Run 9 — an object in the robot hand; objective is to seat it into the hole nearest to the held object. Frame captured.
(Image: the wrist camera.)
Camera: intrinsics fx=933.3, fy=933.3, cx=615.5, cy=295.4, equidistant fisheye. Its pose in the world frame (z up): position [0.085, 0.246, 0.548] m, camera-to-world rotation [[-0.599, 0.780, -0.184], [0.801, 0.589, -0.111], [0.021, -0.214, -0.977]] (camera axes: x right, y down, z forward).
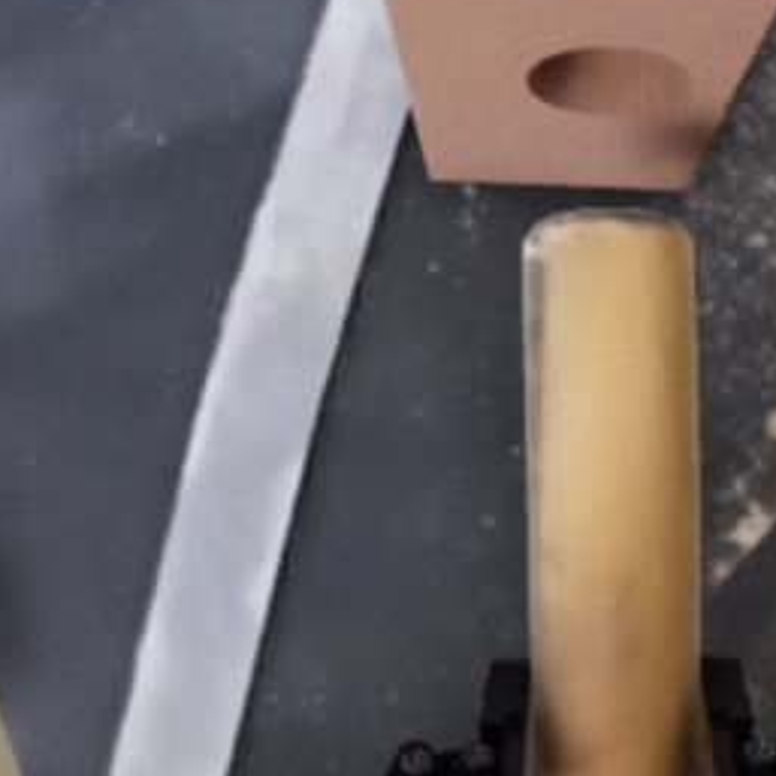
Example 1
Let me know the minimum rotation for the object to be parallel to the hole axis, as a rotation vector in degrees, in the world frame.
[3, -4, -1]
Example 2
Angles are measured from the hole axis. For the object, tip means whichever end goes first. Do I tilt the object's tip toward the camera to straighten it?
No.
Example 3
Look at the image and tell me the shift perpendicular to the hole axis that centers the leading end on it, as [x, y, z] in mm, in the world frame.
[0.1, -0.1, -0.1]
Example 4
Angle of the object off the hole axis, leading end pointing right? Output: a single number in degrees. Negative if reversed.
-1
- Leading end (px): (607, 222)
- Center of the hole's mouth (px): (609, 83)
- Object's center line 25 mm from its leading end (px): (608, 354)
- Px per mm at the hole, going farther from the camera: 2.1
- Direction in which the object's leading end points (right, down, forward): [-0.01, -0.99, 0.14]
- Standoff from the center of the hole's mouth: 28.7 mm
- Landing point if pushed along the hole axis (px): (610, 83)
